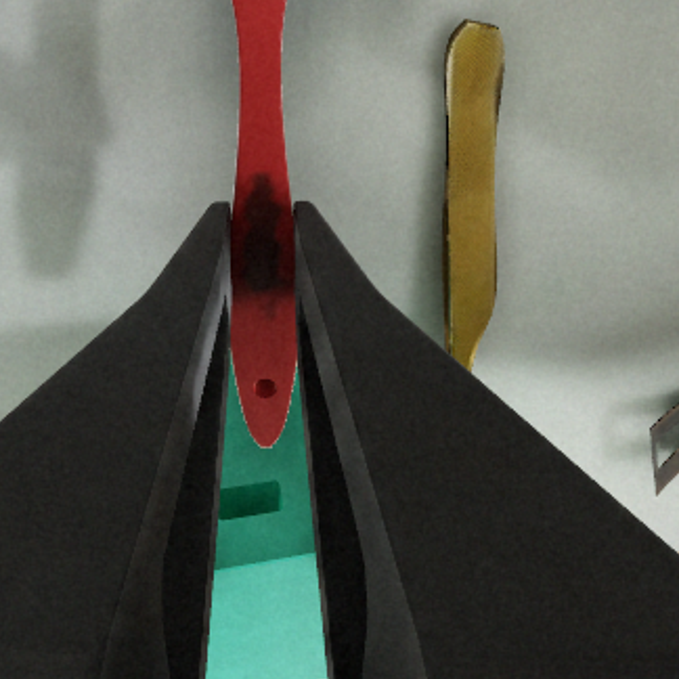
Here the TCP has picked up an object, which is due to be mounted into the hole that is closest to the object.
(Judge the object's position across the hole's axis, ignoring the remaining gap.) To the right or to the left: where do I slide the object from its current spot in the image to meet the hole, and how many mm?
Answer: To the left, 3.6 mm
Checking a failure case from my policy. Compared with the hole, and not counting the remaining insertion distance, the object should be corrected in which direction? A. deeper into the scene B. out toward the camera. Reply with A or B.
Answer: B
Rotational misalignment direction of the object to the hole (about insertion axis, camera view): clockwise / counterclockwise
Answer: clockwise
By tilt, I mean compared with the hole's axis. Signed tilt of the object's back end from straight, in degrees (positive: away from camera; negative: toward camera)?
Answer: +8°
